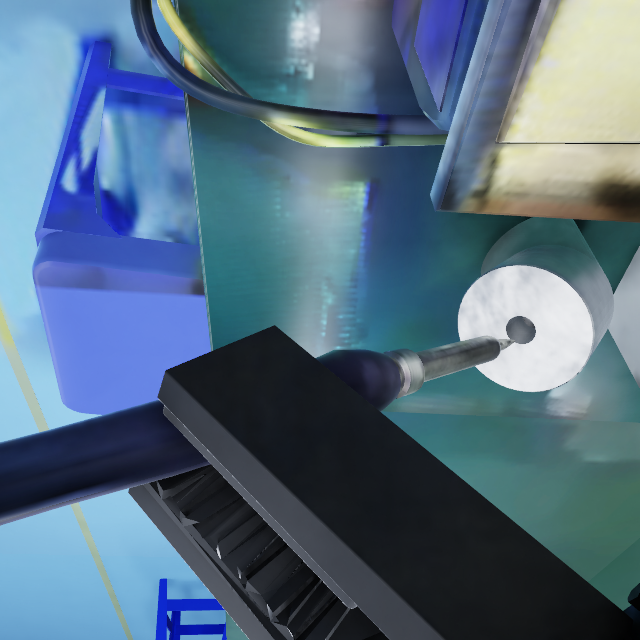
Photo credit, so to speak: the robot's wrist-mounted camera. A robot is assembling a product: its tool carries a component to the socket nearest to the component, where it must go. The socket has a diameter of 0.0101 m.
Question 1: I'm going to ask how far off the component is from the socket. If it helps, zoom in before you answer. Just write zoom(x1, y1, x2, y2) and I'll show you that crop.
zoom(450, 310, 550, 410)
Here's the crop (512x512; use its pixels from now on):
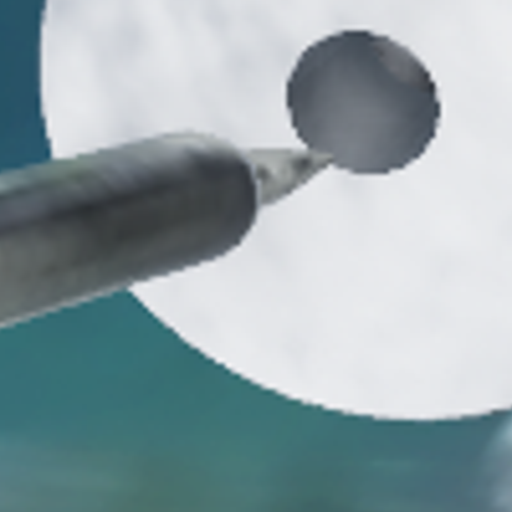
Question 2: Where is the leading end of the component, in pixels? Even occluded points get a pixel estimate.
[327, 159]
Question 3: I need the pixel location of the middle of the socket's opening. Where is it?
[362, 103]
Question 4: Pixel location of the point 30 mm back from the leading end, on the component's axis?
[79, 227]
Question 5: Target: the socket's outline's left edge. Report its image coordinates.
[285, 87]
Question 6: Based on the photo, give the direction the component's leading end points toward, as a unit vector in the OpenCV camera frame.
[0.73, -0.11, 0.68]
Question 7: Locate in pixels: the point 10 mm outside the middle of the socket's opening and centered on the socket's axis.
[315, 149]
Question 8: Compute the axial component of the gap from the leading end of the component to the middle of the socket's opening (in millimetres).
1.5 mm
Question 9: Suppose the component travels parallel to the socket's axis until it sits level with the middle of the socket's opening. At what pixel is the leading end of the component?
[333, 152]
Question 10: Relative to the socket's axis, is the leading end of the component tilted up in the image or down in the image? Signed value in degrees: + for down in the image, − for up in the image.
+7
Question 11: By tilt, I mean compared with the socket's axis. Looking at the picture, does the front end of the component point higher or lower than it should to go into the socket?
lower
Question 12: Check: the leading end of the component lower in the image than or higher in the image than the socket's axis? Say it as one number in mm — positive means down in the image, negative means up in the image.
+3.9
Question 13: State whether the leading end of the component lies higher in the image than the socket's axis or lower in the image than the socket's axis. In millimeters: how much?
Lower, 3.9 mm
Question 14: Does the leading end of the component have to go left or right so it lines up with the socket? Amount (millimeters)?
Right, 1.4 mm
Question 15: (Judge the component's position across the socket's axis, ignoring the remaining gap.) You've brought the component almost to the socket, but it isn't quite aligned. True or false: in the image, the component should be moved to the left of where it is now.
False
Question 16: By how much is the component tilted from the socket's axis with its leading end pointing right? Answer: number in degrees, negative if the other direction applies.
+12
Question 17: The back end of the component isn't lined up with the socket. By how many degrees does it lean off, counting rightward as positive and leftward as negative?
-12°
